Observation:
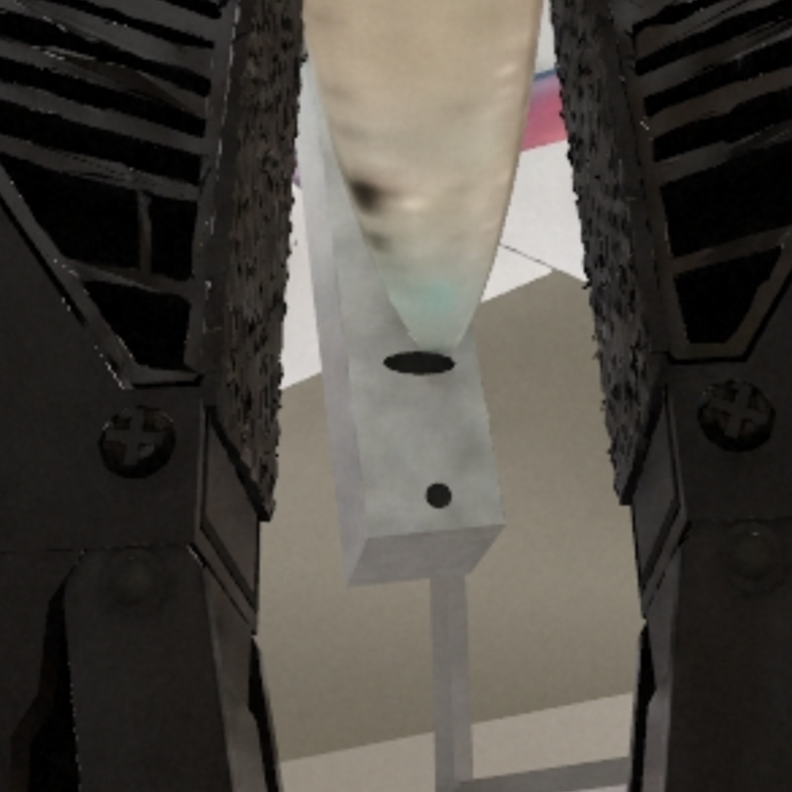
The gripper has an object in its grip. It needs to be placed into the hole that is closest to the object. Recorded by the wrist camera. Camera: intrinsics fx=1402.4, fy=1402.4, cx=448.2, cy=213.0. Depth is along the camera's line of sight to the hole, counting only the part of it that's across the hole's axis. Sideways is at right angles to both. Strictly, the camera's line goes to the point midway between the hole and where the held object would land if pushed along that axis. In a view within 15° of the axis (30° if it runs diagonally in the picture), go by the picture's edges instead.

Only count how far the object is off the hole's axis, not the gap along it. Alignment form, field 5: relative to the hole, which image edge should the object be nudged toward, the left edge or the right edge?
Left edge
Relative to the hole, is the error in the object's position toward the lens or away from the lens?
Away from the lens
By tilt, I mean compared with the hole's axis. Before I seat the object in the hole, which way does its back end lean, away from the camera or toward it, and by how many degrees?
Toward the camera, by 4 degrees.
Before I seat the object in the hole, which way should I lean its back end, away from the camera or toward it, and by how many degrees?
Away from the camera, by 4 degrees.
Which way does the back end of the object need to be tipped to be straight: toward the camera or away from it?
The back end needs to be tipped away from the camera.
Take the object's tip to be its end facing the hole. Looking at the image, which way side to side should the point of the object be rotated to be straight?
Left
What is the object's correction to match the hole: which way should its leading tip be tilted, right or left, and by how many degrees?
Left, 10 degrees
